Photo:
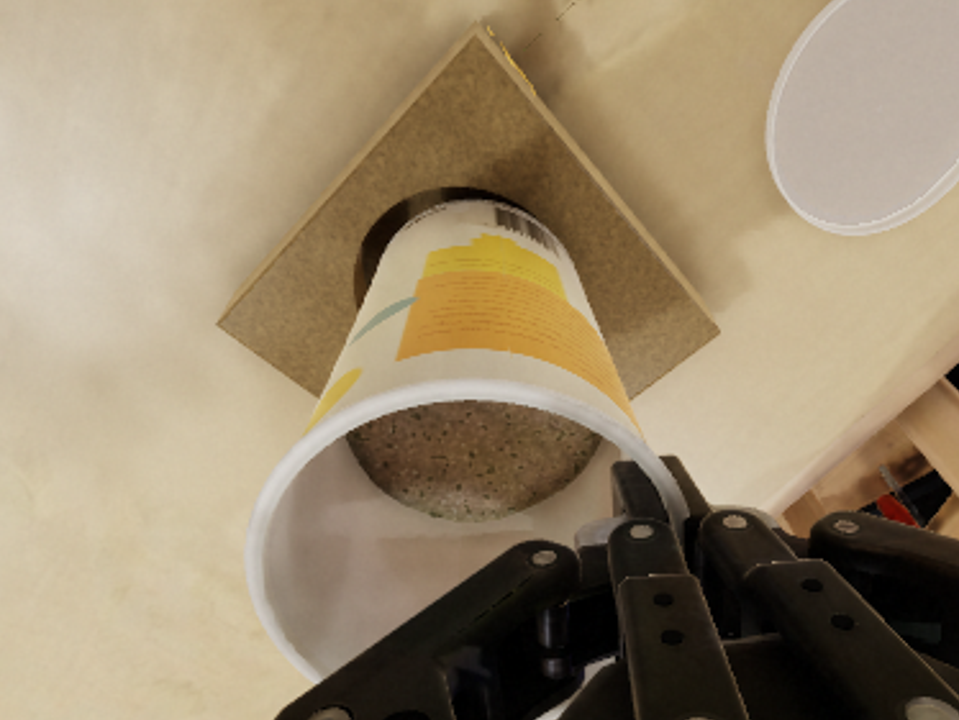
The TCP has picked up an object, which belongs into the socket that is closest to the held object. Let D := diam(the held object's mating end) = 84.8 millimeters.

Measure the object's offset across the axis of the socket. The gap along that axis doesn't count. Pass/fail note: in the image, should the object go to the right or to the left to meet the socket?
To the left
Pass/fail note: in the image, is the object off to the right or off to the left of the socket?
Off to the right
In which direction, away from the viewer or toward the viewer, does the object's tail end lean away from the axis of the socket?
Toward
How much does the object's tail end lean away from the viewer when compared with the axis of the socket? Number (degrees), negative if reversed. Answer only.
-8
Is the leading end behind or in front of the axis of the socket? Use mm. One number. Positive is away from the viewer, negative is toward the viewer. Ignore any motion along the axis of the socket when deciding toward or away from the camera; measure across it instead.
1
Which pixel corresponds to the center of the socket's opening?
(465, 299)
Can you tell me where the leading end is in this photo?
(480, 309)
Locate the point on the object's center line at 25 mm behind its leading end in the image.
(480, 330)
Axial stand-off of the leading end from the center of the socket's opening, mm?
6 mm
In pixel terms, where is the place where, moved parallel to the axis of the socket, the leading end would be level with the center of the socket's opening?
(480, 302)
